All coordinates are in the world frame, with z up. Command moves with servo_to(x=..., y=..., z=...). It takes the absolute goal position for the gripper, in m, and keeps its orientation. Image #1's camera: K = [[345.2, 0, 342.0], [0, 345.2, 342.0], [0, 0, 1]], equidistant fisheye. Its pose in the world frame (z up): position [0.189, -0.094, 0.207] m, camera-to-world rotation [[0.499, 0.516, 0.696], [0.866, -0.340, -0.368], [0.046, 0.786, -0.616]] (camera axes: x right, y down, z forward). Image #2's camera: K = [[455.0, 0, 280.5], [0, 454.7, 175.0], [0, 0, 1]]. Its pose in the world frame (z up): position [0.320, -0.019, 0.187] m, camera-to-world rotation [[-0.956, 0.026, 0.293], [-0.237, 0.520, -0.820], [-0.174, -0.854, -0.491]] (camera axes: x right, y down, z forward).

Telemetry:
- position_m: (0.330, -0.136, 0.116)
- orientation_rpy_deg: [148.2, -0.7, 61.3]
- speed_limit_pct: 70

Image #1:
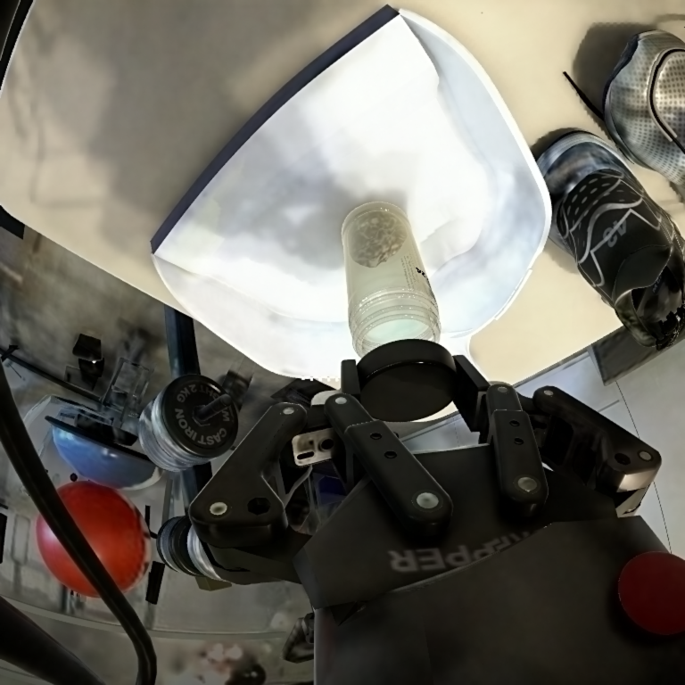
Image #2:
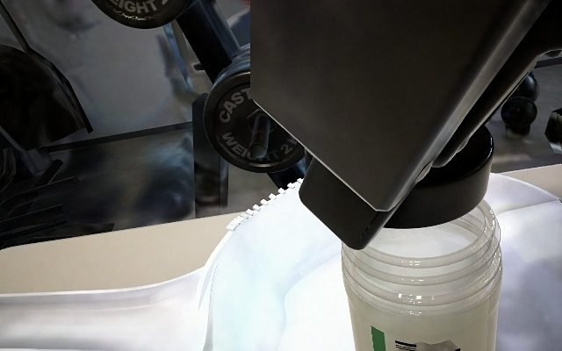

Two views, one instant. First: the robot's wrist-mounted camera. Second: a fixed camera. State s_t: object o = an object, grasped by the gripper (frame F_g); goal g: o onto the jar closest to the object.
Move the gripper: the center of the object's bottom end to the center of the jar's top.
servo_to(x=0.324, y=-0.134, z=0.103)
